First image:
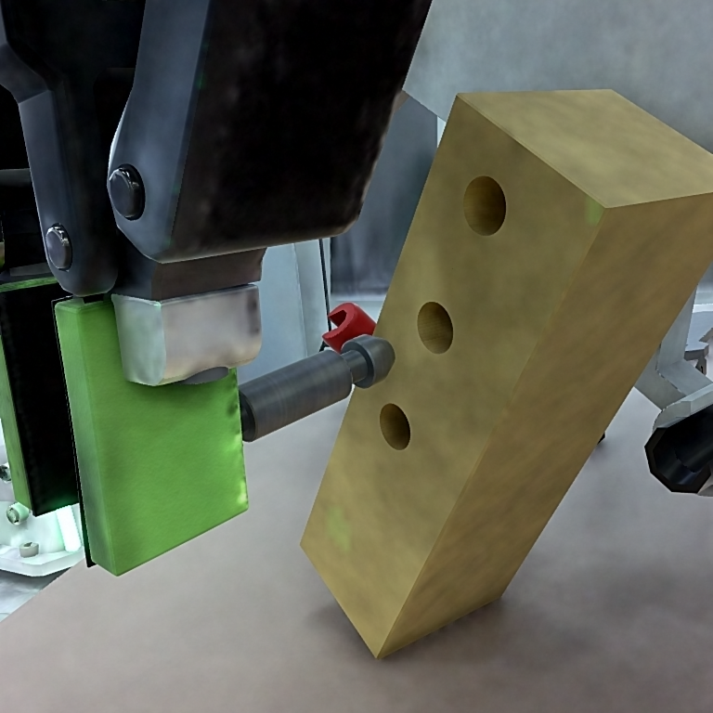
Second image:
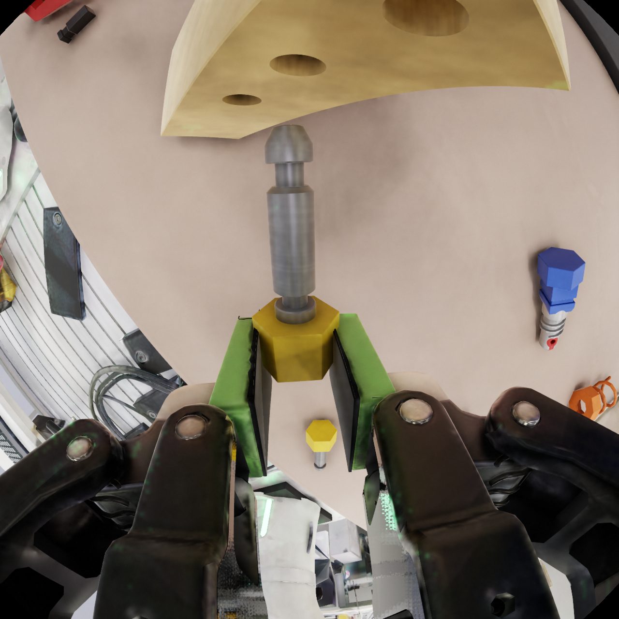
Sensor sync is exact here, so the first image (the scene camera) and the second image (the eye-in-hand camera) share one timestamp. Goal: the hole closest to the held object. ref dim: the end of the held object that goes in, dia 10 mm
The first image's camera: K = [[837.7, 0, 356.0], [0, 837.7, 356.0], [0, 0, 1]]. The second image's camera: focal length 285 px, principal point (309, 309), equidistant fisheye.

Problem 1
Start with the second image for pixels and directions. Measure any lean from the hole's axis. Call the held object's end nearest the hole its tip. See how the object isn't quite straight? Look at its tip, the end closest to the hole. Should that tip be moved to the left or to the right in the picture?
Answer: Right

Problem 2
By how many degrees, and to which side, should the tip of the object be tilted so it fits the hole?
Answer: 6° to the right

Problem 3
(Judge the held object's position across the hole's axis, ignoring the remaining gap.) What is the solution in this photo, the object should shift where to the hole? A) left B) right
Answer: B

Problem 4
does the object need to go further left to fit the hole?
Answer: no

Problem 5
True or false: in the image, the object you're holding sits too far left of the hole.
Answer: True

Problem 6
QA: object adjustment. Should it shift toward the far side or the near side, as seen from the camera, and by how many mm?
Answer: Near side, 3 mm

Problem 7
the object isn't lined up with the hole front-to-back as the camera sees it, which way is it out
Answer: back, away from the camera

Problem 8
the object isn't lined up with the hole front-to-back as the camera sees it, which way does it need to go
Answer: forward, toward the camera

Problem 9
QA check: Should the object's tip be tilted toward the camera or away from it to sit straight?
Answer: The tip should be tilted 5° away from the camera.

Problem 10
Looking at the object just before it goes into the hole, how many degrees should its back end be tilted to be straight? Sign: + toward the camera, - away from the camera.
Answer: +5°

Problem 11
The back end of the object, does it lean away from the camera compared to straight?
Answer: Yes
